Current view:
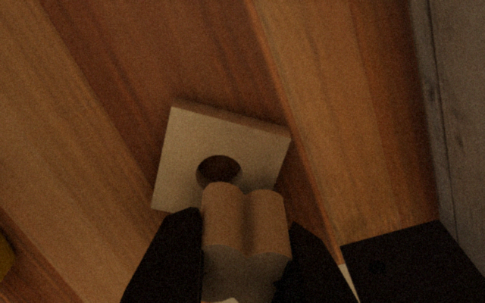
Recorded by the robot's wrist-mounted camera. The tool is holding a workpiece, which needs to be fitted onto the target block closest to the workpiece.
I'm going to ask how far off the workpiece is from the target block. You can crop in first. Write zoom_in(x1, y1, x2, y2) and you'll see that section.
zoom_in(140, 33, 410, 303)
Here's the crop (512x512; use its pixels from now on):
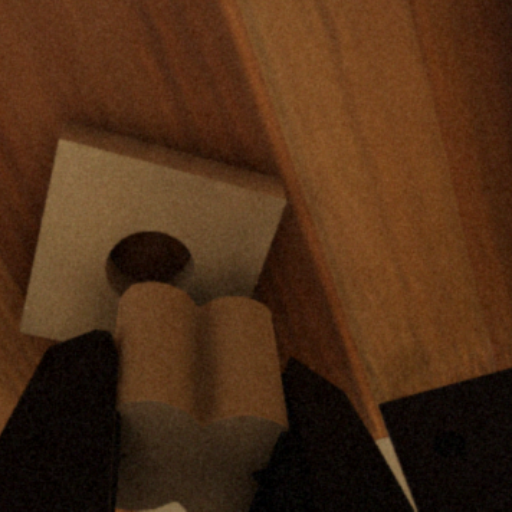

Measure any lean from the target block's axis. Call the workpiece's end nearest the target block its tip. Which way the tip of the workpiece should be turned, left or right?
It should be turned to the left.

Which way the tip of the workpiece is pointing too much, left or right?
It points too much to the right.

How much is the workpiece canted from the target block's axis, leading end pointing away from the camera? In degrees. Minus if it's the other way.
-5

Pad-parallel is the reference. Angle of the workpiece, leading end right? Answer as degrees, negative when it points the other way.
0

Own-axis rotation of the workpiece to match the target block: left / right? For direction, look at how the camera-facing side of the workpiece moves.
Right

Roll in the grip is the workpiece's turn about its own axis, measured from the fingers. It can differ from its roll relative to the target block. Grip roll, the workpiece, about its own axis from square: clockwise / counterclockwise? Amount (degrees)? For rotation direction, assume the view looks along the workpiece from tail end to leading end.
Clockwise, 1 degree

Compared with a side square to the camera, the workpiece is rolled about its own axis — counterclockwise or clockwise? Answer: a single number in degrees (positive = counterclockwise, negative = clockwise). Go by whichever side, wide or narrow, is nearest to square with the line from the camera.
-13

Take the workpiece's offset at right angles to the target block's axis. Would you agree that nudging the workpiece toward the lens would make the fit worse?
No

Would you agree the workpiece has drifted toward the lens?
No
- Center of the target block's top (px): (148, 270)
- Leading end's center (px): (187, 342)
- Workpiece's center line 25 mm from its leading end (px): (188, 459)
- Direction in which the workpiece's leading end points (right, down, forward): [-0.01, -0.55, 0.84]
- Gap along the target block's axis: 15.4 mm
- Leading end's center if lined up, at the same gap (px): (146, 318)
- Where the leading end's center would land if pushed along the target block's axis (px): (184, 293)
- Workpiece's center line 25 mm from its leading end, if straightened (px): (193, 449)
